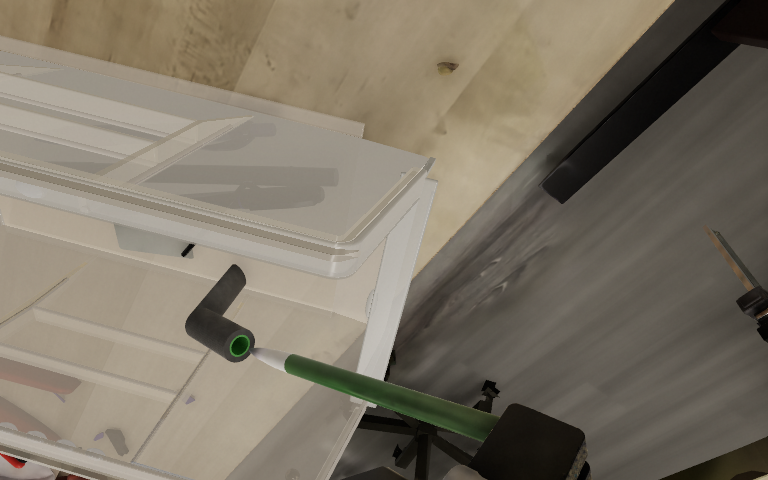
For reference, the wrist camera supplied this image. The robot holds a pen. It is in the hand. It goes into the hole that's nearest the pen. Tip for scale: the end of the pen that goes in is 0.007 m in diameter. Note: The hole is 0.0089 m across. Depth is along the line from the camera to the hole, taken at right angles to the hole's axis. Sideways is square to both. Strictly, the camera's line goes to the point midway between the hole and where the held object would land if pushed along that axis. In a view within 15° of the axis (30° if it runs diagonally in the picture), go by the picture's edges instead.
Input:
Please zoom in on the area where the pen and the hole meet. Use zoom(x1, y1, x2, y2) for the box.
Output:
zoom(200, 290, 300, 390)
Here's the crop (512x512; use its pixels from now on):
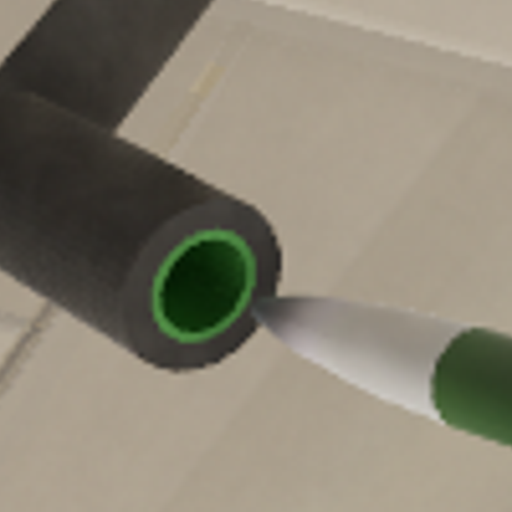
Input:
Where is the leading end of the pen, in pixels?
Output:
(254, 306)
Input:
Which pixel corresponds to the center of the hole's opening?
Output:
(204, 285)
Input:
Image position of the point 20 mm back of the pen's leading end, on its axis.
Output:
(385, 349)
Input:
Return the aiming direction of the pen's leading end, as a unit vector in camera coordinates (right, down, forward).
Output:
[-0.77, -0.04, 0.63]
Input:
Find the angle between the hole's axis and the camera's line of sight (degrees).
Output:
37
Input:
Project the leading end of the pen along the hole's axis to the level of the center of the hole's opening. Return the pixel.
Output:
(240, 298)
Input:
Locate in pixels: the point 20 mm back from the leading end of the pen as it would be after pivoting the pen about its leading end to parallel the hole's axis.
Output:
(377, 376)
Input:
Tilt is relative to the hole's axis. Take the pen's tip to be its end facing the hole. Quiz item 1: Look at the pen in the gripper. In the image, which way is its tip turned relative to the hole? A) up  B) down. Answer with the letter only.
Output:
B
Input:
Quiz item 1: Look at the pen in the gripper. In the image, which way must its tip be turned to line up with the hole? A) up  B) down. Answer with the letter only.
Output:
A
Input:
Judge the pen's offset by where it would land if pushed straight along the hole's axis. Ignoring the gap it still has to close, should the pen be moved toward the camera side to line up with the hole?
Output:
Yes
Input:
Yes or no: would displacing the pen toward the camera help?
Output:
Yes
